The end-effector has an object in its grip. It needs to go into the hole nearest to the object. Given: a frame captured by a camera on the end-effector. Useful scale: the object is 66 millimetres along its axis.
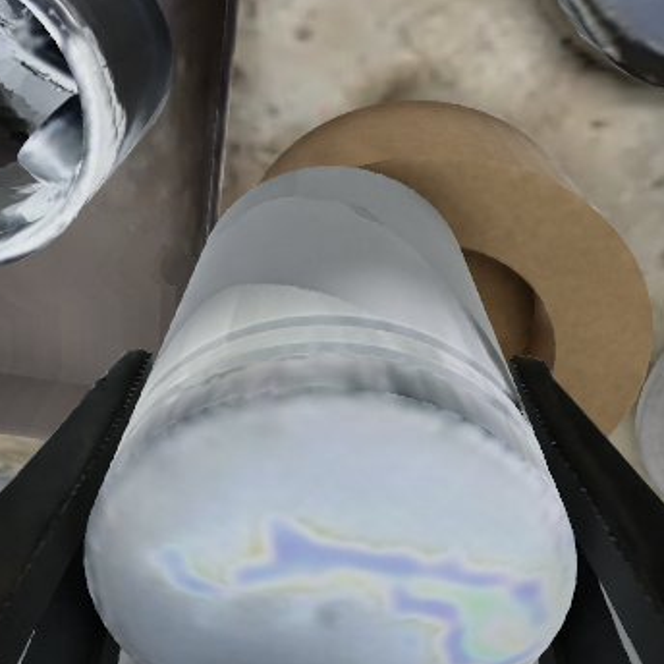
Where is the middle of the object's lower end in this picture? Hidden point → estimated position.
[331, 292]
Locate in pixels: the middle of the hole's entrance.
[426, 358]
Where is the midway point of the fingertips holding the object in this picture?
[329, 378]
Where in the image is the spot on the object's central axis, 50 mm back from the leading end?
[333, 505]
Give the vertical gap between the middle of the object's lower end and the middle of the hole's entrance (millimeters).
4.2 mm
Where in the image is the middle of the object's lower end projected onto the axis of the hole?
[428, 371]
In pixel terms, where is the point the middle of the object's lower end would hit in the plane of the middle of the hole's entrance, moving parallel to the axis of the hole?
[331, 281]
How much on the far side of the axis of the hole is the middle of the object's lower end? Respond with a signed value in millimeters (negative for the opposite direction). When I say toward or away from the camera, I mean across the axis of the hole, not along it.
-22.7
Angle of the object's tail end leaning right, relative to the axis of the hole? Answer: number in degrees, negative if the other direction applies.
1
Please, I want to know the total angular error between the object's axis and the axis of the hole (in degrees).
1 degree
